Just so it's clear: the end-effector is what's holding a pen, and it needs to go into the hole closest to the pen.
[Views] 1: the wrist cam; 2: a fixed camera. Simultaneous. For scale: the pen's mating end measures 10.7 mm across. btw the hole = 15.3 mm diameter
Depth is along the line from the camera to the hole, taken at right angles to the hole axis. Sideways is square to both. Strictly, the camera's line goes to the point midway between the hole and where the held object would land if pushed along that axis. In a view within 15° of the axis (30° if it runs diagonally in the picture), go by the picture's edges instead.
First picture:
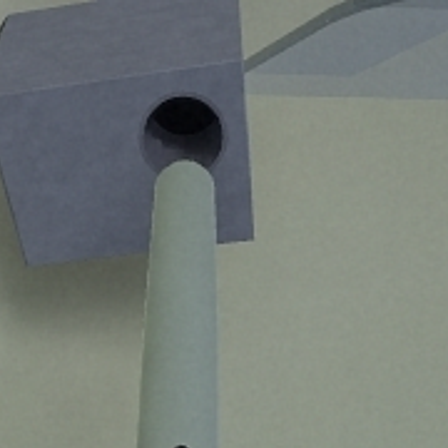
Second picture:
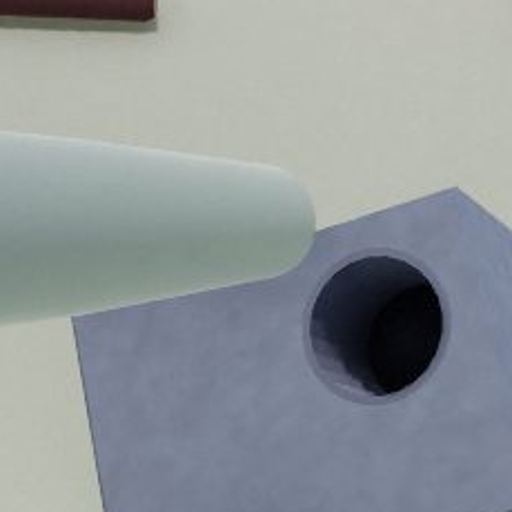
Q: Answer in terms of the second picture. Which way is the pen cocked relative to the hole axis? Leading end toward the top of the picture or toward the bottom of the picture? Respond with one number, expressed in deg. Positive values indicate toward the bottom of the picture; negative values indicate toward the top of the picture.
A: -11

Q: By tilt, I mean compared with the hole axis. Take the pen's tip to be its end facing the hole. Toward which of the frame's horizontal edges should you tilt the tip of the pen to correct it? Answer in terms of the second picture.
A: Toward the bottom edge

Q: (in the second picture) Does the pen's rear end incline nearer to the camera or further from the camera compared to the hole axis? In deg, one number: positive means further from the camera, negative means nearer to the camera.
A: -7

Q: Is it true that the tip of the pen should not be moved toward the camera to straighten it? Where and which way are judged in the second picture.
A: No
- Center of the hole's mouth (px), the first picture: [182, 138]
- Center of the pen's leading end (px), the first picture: [185, 179]
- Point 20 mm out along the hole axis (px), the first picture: [180, 189]
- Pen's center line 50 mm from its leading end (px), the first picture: [177, 417]
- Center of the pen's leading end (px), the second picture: [272, 221]
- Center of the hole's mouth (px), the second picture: [375, 325]
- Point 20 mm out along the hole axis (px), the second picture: [301, 297]
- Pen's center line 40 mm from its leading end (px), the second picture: [14, 227]
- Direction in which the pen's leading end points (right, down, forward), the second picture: [0.31, -0.09, 0.95]
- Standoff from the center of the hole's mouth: 27.5 mm
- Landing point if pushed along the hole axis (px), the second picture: [377, 273]
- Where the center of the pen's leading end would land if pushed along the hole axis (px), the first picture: [187, 107]
